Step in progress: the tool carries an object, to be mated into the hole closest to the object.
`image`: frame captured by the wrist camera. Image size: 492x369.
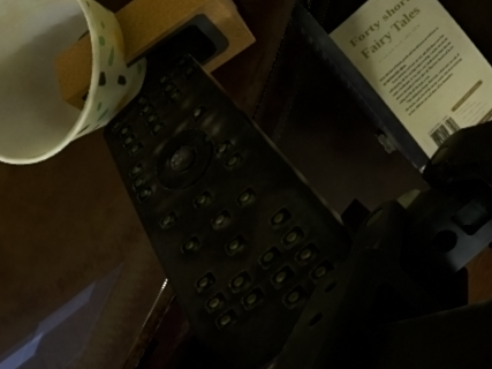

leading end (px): (155, 101)
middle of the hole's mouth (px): (157, 71)
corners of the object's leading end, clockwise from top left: (101, 126), (180, 50), (207, 76), (132, 147)
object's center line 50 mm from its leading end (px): (196, 164)
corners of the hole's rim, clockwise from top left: (92, 92), (193, 22), (220, 49), (126, 112)
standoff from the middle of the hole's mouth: 14 mm
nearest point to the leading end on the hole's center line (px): (166, 93)
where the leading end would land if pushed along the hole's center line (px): (147, 79)

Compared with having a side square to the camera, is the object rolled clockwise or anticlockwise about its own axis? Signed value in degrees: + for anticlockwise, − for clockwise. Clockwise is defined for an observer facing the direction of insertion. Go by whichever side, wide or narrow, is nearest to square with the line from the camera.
15

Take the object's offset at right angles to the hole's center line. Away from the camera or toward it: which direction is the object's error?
Away from the camera.

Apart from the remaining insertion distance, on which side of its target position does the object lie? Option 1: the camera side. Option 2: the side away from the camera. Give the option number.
2

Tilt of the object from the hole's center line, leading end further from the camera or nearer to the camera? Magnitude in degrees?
further, 18 degrees

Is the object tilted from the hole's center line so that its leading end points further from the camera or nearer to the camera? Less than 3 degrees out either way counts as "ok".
further

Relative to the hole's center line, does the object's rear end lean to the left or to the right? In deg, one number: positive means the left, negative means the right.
-7

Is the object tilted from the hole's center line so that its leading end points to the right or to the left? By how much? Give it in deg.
left, 7 degrees
